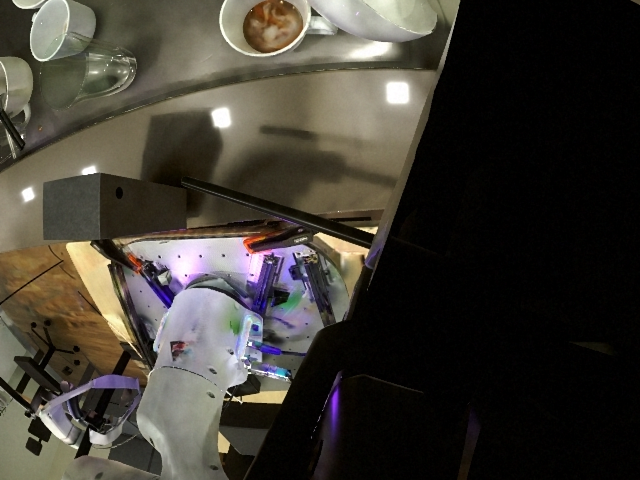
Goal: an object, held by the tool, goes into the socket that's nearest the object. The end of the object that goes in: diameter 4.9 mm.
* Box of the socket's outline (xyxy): [115, 186, 122, 199]
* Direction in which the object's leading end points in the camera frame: [-0.94, -0.32, 0.13]

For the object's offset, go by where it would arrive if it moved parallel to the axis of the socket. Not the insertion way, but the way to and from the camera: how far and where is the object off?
6.7 mm too far from the camera
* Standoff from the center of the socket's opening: 3.16 cm

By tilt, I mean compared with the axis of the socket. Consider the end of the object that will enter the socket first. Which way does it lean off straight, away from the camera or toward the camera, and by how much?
Away from the camera, 13°

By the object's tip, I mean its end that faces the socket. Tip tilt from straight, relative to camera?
13° away from the camera.

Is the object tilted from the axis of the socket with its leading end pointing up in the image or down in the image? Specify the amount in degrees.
Up, 16°

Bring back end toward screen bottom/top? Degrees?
Toward screen top, 16°

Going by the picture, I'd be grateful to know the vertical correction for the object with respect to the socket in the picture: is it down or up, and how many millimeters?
Down, 3.3 mm

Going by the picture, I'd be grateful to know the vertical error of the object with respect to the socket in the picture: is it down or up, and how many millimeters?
Up, 3.3 mm
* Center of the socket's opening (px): (119, 192)
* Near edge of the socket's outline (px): (115, 193)
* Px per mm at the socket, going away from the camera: 1.3
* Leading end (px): (183, 180)
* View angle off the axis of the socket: 51°
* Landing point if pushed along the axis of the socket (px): (127, 185)
